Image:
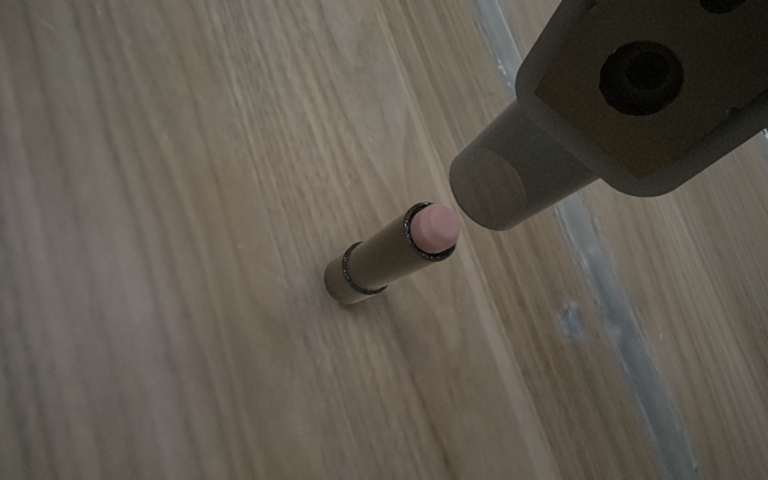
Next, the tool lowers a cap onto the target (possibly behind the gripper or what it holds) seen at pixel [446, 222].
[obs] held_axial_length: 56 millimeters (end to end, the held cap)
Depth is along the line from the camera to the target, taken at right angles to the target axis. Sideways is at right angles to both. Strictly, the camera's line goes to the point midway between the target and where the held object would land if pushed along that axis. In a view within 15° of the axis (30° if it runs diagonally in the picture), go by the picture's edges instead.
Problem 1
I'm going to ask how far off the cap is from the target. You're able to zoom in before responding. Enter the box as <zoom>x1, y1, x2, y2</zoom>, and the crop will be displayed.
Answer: <zoom>400, 70, 610, 280</zoom>
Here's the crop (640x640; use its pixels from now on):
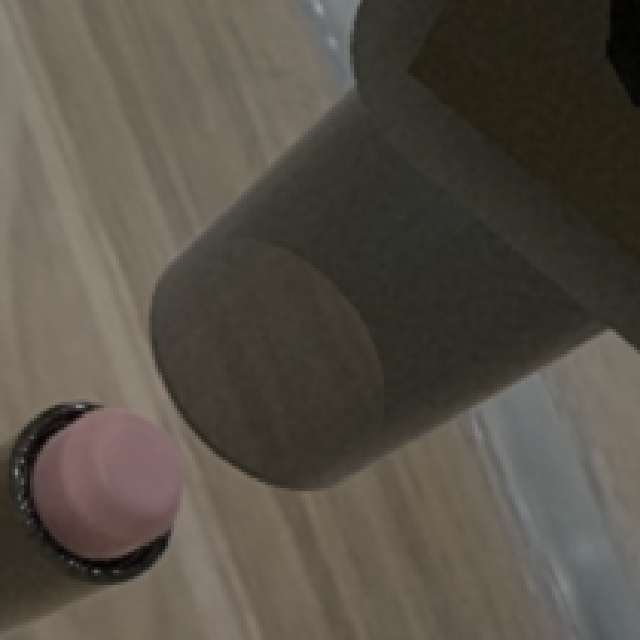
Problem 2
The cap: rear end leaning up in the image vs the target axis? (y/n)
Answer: Yes
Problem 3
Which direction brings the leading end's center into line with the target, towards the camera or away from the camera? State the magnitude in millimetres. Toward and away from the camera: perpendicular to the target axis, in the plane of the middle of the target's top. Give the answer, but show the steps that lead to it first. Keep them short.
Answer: Leading end at (272, 358), target at (142, 464)
Gap along the axis ≈ 19.4 mm
Pushed straight on, it lands at (115, 453)
Its miss has a component of 17.9 px towards the camera
Scale that way ≈ 10.05 px/mm
Offset = 17.9 / 10.05 = 1.8 mm
Final answer: 1.8 mm away
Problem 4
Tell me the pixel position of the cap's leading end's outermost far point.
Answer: (358, 308)
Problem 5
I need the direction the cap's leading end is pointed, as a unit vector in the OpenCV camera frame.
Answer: [-0.38, 0.34, 0.86]
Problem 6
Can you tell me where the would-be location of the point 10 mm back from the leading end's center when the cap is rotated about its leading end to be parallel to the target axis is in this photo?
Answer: (381, 292)
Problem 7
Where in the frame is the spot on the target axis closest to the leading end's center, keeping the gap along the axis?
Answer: (303, 371)
